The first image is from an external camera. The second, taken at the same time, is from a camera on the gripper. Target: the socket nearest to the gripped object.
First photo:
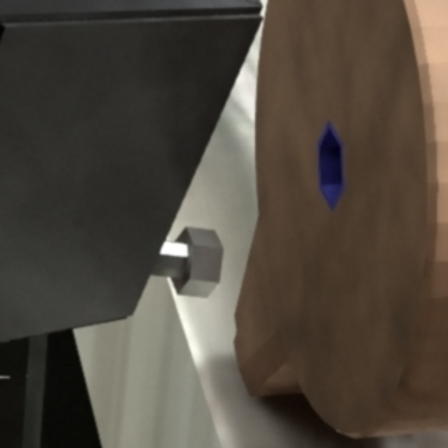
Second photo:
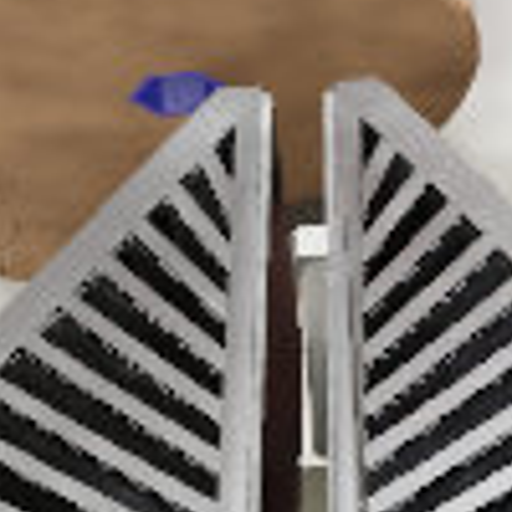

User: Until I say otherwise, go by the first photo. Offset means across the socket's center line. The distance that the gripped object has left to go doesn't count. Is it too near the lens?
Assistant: Yes
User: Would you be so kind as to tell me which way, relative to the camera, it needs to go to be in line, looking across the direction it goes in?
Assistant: Away from the camera
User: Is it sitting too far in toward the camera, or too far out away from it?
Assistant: Too far in toward the camera
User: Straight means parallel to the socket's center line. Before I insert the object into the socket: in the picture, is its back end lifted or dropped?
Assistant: Lifted
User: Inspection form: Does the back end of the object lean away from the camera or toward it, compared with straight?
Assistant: The back end leans 6° toward the camera.
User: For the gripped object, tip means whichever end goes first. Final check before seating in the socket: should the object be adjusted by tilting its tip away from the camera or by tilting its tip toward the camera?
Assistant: It should be adjusted by tilting its tip 6° toward the camera.
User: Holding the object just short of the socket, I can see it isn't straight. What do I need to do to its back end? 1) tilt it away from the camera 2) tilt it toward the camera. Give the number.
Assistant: 1
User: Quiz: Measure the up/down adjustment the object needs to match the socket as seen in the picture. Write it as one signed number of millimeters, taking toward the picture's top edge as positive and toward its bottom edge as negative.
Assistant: +7.2 mm
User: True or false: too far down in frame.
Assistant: True
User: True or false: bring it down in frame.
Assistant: False
